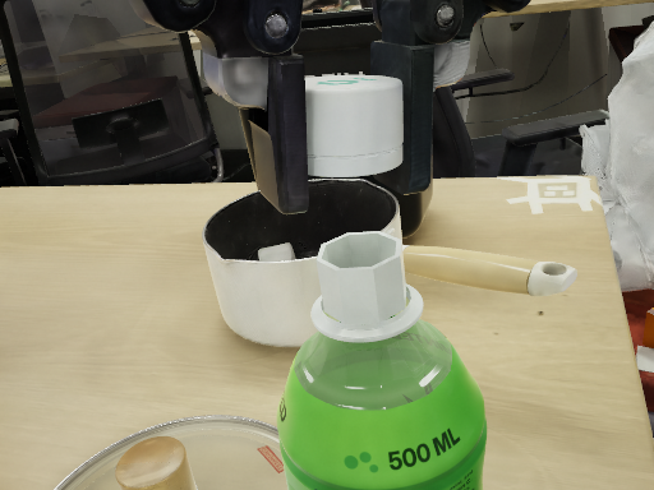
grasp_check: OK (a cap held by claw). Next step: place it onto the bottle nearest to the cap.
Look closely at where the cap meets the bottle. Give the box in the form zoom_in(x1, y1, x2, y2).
zoom_in(200, 30, 540, 370)
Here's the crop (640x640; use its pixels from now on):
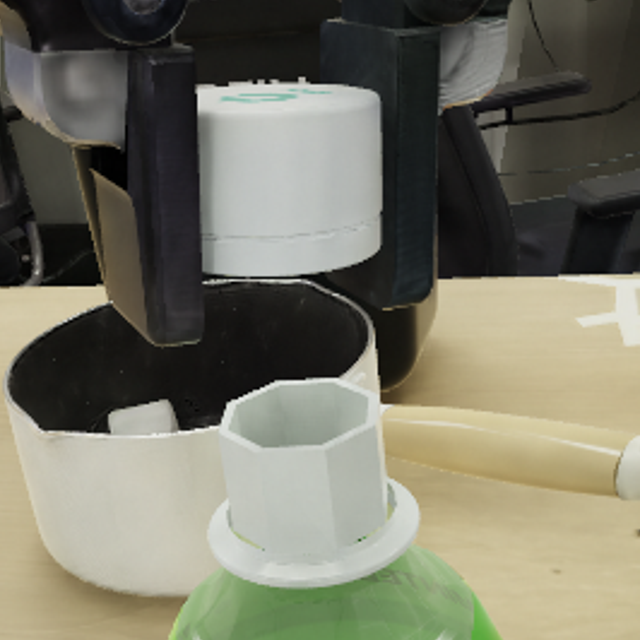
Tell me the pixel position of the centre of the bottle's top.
[298, 413]
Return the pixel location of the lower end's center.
[271, 249]
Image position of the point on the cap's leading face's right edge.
[380, 245]
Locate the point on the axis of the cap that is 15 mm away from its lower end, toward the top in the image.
[268, 139]
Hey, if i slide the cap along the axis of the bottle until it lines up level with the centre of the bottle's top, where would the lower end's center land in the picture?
[292, 414]
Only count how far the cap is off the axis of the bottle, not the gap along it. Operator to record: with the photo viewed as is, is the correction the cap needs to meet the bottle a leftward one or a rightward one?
Rightward
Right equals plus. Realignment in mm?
0.9 mm
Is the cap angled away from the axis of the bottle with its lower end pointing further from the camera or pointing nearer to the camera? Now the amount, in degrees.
5.2° nearer
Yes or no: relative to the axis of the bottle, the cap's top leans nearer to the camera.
No
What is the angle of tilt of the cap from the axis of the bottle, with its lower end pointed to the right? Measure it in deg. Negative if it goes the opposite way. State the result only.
-5.5
